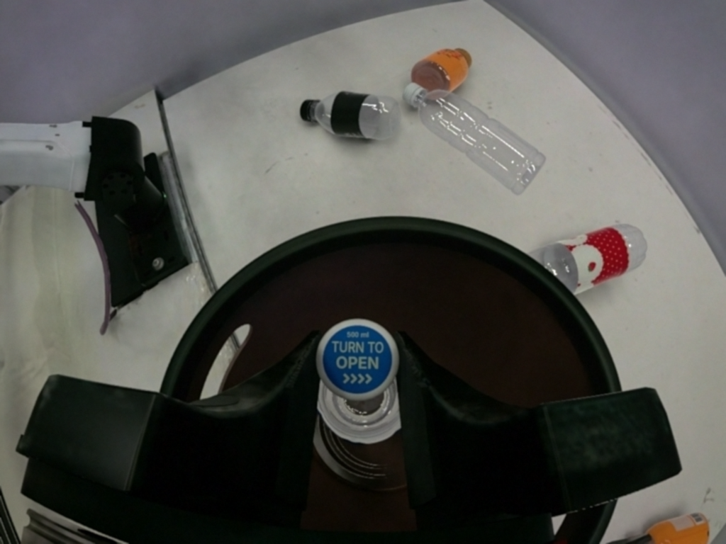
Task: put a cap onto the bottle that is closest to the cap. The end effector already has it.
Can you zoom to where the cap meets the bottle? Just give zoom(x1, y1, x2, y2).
zoom(260, 240, 470, 450)
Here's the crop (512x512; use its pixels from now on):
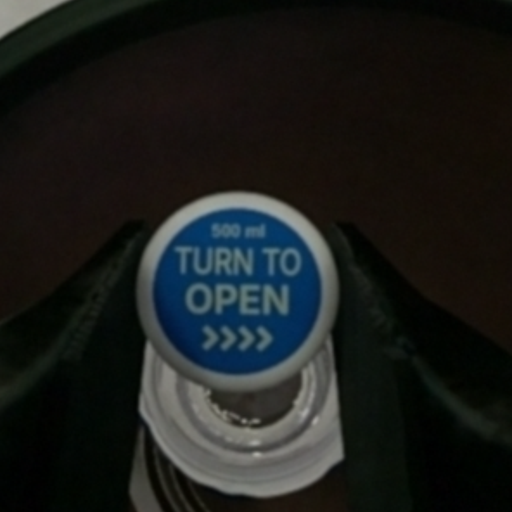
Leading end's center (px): (239, 298)
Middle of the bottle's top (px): (250, 381)
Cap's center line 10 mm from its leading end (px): (237, 293)
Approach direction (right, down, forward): [0.02, 0.33, 0.94]
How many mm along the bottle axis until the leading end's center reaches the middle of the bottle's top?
Unclear when looking along the axis: probably 12 to 30 mm. A look from the side would settle it.
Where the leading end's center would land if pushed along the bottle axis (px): (242, 309)
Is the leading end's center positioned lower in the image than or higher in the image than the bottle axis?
Higher
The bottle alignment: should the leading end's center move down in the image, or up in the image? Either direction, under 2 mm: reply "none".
Down
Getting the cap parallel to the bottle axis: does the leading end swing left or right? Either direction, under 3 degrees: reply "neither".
neither
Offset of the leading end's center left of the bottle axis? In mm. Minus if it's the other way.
+1.4
